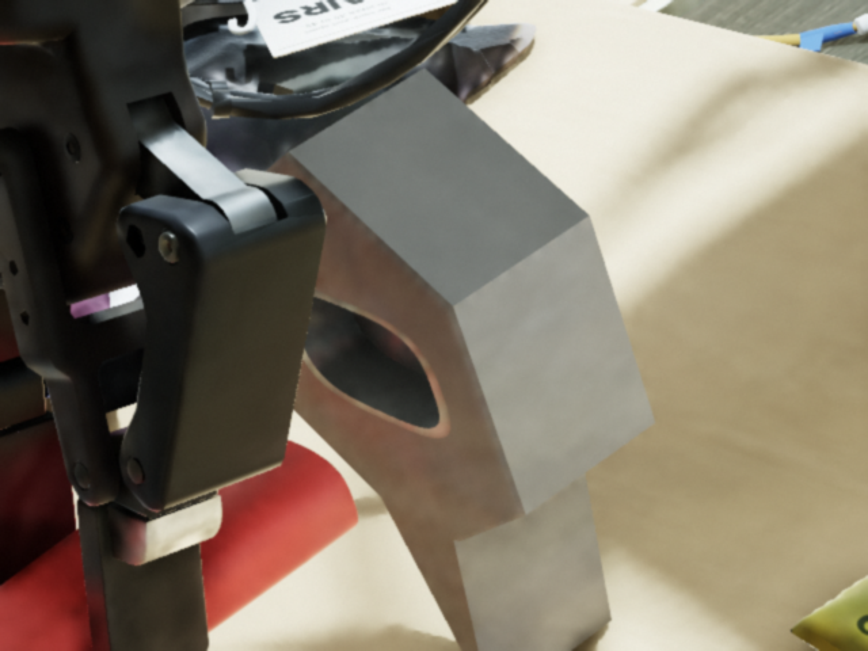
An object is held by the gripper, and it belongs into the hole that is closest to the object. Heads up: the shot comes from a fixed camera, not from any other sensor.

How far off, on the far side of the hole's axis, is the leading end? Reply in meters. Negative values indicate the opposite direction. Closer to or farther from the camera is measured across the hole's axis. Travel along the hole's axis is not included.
+0.0139

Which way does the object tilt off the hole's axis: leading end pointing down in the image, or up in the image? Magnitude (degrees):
up, 2°

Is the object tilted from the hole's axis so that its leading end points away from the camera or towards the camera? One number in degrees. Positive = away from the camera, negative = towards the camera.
+4

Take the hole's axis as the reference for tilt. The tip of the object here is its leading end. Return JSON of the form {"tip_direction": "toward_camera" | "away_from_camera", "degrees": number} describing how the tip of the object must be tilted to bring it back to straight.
{"tip_direction": "toward_camera", "degrees": 4}

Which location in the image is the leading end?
[290, 472]

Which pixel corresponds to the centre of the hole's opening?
[362, 360]

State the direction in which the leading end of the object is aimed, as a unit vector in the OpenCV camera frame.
[0.71, -0.51, 0.48]

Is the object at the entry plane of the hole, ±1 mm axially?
no

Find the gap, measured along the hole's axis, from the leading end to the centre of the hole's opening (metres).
0.0207 m

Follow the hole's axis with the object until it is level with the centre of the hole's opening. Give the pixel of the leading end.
[370, 419]
